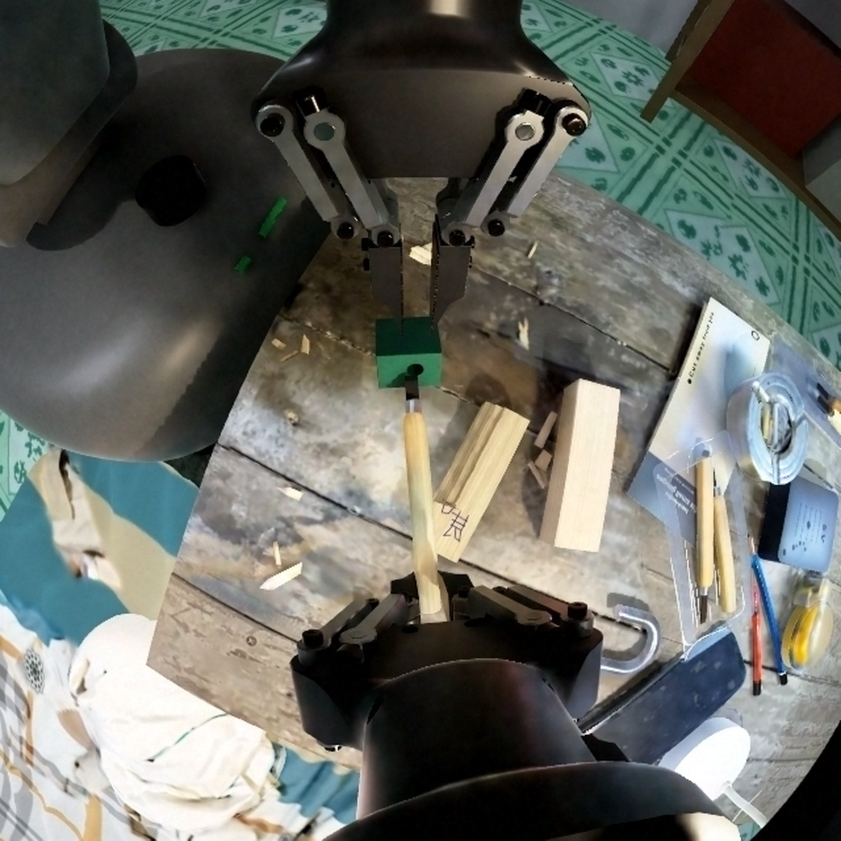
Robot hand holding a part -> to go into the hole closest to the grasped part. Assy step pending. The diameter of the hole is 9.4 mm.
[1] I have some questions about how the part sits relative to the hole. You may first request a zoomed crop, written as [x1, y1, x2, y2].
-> [360, 320, 500, 460]
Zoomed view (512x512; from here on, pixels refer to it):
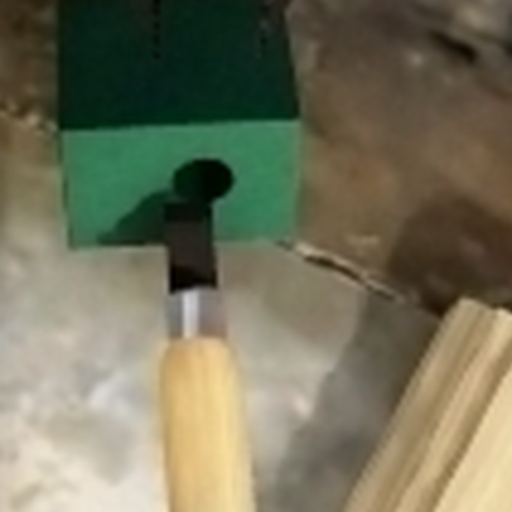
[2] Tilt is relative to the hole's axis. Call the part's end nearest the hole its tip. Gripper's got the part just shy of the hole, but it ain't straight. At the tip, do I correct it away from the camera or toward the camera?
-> Away
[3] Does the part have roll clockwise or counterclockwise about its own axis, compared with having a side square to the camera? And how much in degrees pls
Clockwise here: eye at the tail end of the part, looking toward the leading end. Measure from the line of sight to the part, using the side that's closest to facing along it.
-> Hard to tell from this view: probably between 22° clockwise and 6° counterclockwise. I'd look again from closer, or from another side.
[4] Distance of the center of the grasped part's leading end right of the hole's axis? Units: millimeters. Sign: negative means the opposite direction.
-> -2.6
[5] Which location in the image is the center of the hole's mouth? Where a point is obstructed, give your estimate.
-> (202, 181)
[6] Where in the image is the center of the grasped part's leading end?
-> (187, 201)
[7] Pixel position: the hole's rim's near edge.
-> (201, 158)
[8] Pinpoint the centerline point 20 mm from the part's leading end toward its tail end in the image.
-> (197, 337)
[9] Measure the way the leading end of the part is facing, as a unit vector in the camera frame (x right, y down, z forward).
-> [-0.08, -0.99, 0.10]
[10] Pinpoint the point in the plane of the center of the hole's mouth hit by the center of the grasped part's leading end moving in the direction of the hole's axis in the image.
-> (185, 182)
